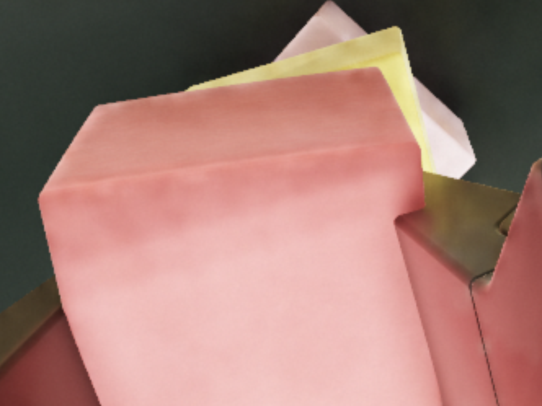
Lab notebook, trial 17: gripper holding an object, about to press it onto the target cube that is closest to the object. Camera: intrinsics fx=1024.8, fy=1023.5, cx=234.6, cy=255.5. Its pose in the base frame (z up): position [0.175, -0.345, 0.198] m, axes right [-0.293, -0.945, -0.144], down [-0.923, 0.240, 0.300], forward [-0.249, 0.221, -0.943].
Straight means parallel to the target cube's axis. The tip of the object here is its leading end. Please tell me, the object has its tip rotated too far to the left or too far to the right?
Too far to the left.

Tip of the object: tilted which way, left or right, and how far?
8° to the left

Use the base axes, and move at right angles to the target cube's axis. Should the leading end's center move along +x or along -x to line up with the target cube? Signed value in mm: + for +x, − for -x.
-1.9

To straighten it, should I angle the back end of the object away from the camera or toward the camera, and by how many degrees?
Toward the camera, 2 degrees

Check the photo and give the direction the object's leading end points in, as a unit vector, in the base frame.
[0.11, 0.09, -0.99]

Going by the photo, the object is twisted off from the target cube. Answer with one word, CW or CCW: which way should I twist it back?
CCW

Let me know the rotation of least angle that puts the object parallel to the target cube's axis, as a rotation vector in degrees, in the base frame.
[-5, 6, 0]

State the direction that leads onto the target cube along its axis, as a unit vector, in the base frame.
[0.00, 0.00, -1.00]

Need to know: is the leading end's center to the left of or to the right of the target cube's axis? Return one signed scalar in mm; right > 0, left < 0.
-5.6

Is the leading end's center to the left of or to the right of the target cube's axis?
left

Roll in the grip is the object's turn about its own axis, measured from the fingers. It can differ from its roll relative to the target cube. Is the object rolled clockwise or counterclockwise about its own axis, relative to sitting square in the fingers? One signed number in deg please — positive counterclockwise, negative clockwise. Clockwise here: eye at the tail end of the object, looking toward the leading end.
-9

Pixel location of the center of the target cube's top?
(303, 217)

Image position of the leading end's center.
(254, 222)

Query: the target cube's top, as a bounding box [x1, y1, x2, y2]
[136, 48, 469, 366]

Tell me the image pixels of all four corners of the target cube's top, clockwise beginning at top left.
(136, 125), (401, 48), (469, 308), (216, 366)

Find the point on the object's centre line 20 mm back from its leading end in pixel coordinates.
(253, 285)

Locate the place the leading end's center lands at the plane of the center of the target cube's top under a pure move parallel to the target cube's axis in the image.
(258, 214)

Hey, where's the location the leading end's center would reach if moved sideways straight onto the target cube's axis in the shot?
(300, 225)
